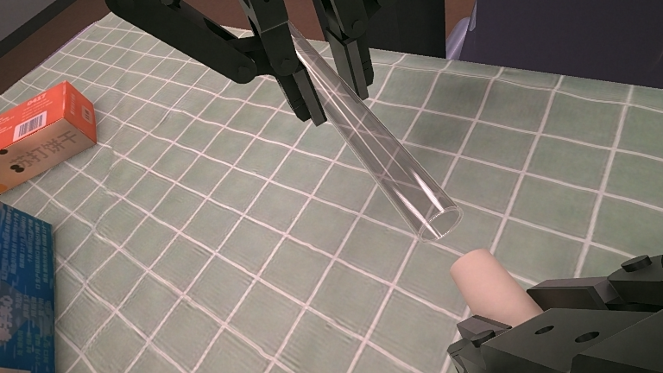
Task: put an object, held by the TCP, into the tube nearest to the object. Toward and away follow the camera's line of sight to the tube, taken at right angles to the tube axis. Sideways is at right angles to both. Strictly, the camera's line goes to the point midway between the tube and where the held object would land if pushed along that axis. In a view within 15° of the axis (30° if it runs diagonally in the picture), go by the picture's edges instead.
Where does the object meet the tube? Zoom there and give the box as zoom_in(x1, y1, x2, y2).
zoom_in(400, 180, 560, 340)
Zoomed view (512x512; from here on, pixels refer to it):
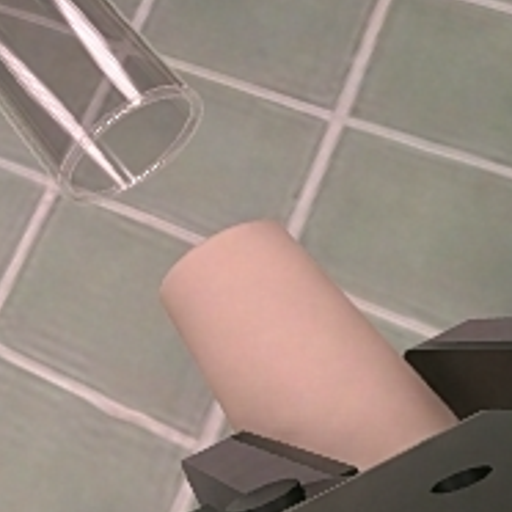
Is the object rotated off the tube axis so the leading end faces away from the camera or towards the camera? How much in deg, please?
Away, 4°
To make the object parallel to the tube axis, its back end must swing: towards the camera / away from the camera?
Away
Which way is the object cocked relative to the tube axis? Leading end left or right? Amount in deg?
Right, 4°
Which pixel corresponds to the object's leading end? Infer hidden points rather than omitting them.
(219, 262)
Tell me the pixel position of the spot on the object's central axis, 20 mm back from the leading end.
(339, 427)
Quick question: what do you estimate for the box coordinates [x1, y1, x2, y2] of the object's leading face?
[155, 216, 283, 305]
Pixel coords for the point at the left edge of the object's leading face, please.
(159, 301)
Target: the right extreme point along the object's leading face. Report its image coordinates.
(281, 223)
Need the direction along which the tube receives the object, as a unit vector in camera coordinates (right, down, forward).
[-0.42, -0.66, 0.62]
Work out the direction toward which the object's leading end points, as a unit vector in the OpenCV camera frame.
[-0.33, -0.67, 0.67]
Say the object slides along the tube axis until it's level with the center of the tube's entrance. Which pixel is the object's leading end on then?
(129, 153)
